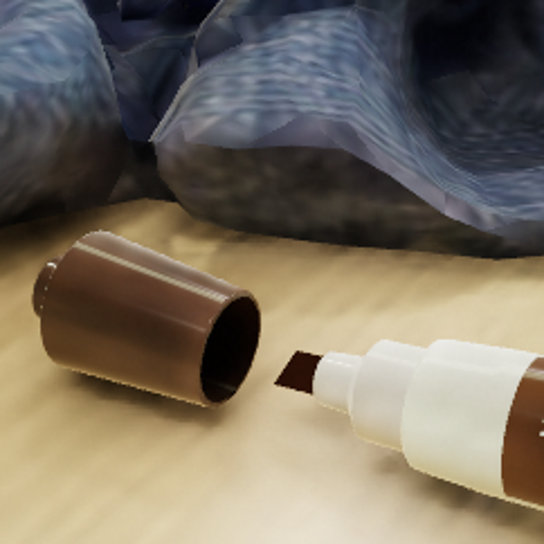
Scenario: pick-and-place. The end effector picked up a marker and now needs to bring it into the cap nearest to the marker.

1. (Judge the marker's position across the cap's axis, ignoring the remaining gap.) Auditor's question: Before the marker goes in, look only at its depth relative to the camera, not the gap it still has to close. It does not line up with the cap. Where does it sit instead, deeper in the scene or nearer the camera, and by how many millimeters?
Deeper in the scene, 3.5 mm
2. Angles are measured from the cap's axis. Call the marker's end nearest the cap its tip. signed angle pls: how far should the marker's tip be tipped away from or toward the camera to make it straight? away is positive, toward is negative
-3.8°
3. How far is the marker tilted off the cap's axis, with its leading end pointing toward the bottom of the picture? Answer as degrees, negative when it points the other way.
4.5
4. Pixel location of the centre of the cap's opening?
(230,349)
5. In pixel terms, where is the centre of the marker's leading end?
(279,370)
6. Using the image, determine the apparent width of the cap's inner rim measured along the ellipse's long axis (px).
110 px
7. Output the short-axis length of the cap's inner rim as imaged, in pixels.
49 px
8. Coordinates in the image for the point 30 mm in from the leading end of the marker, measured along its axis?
(503,426)
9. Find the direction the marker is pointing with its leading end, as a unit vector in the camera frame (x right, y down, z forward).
[-0.85, -0.15, 0.51]
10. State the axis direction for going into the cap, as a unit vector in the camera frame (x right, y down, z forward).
[-0.85, -0.24, 0.46]
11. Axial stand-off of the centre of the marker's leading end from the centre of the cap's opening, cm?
0.57 cm
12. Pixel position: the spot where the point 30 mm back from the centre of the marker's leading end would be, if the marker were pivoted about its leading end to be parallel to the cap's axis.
(502,448)
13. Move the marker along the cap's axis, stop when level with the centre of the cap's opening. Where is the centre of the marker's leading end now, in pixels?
(241,357)
